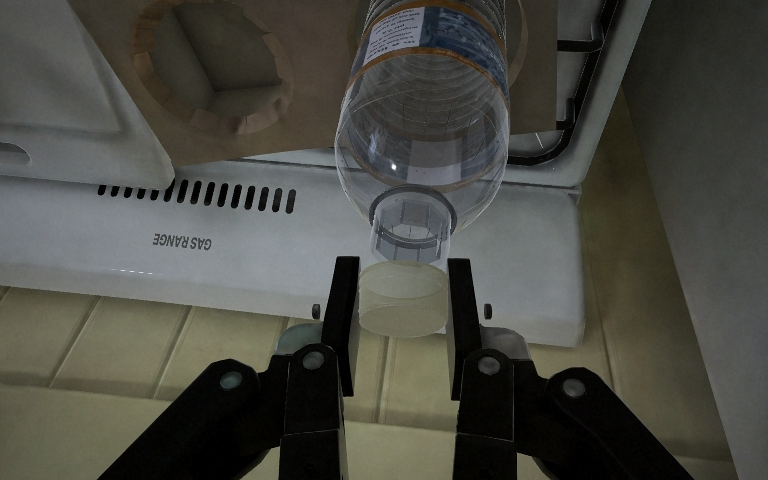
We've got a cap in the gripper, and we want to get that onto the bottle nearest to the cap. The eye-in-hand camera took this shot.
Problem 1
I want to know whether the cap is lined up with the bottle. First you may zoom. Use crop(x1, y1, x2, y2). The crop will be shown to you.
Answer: crop(320, 180, 500, 360)
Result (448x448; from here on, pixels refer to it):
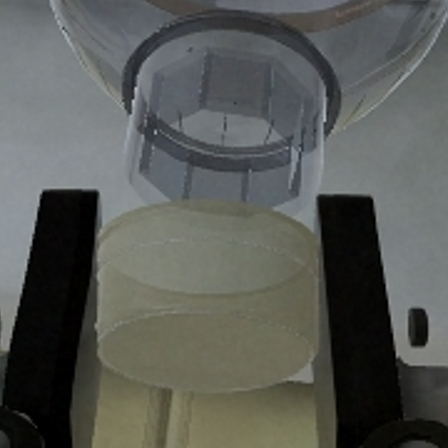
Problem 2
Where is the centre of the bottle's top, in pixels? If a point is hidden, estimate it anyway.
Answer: (222, 162)
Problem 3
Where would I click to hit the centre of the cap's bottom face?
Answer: (206, 252)
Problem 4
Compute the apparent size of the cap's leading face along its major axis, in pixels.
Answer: 228 px
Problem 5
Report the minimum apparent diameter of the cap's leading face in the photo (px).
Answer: 99 px
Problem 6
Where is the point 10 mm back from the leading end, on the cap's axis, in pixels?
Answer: (205, 328)
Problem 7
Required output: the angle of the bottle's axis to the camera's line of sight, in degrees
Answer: 49°
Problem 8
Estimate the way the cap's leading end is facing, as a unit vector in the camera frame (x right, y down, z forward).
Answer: [0.04, -0.87, 0.50]
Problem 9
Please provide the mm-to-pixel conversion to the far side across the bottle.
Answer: 5.3
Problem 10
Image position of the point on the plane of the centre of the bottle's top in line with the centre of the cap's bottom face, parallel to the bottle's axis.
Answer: (214, 184)
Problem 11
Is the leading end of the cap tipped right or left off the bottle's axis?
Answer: Left
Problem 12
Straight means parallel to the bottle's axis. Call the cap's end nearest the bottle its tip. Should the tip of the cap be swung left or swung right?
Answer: It should be swung right.
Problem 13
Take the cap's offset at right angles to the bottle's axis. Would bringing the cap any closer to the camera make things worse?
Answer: No
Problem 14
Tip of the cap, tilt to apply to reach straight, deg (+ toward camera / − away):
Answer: -12°
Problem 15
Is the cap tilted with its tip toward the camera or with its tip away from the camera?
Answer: It's tilted 12° with its tip toward the camera.
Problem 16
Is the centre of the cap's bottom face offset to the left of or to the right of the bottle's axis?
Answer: Left
